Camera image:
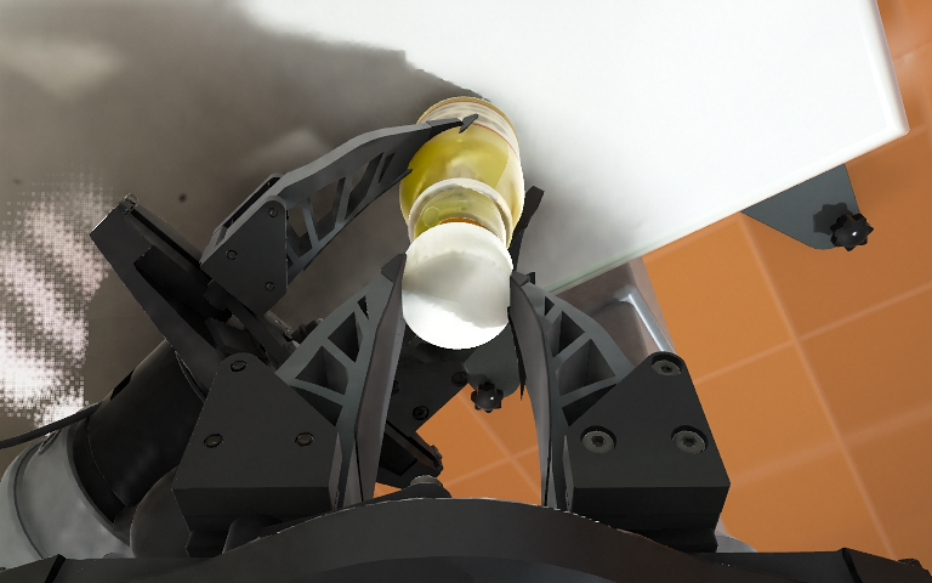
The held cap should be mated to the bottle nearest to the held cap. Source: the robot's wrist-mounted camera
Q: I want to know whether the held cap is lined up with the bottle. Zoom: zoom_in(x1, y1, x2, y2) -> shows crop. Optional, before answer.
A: zoom_in(350, 150, 550, 350)
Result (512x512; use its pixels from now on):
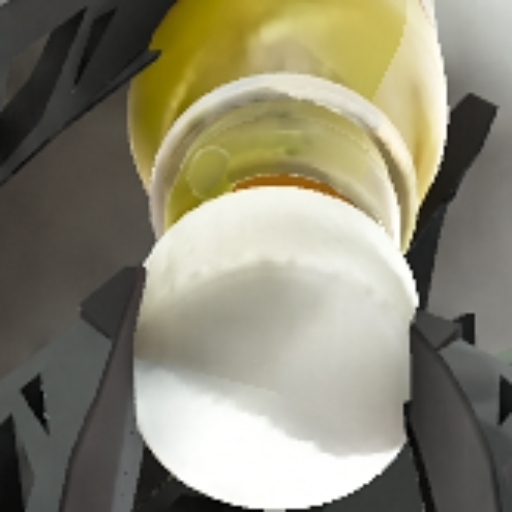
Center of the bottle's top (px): [274, 259]
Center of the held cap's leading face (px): [276, 314]
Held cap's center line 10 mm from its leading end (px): [275, 359]
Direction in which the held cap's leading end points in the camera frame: [0.00, -0.50, 0.86]
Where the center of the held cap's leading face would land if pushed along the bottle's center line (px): [277, 282]
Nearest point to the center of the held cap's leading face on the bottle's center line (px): [273, 290]
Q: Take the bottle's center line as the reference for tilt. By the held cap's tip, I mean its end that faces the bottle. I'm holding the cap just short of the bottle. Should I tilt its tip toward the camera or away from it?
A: Toward the camera.
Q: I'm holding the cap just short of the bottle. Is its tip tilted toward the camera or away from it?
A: Away from the camera.
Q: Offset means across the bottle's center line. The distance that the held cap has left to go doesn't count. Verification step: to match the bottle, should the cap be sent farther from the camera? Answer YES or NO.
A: NO
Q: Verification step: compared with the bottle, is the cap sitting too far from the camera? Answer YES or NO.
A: YES
